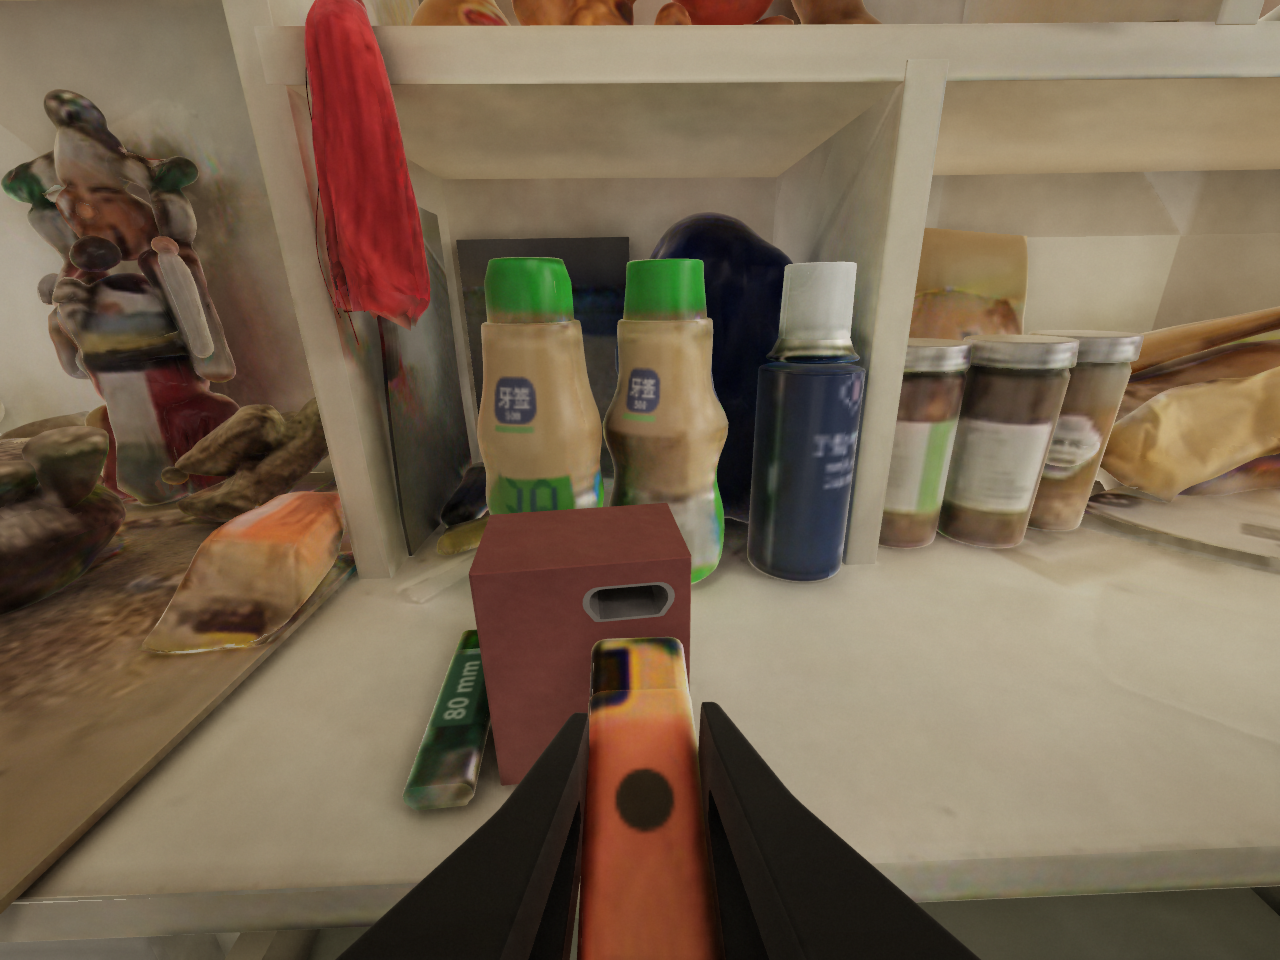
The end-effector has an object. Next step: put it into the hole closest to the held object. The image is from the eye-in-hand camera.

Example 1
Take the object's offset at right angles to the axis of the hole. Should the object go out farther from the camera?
Yes

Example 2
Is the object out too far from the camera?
No

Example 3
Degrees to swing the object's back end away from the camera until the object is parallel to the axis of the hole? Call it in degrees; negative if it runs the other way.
-14

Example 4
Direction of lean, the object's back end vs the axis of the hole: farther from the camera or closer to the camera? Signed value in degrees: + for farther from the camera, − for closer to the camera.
+14

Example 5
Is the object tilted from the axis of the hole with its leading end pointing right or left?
right

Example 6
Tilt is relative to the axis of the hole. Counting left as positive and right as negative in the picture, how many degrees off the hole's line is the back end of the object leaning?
7°
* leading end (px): (637, 648)
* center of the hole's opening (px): (629, 602)
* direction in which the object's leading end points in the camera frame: [-0.04, -0.56, 0.83]

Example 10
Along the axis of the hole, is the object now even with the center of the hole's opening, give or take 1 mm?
no
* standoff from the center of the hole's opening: 25.7 mm
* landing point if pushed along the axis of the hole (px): (626, 591)
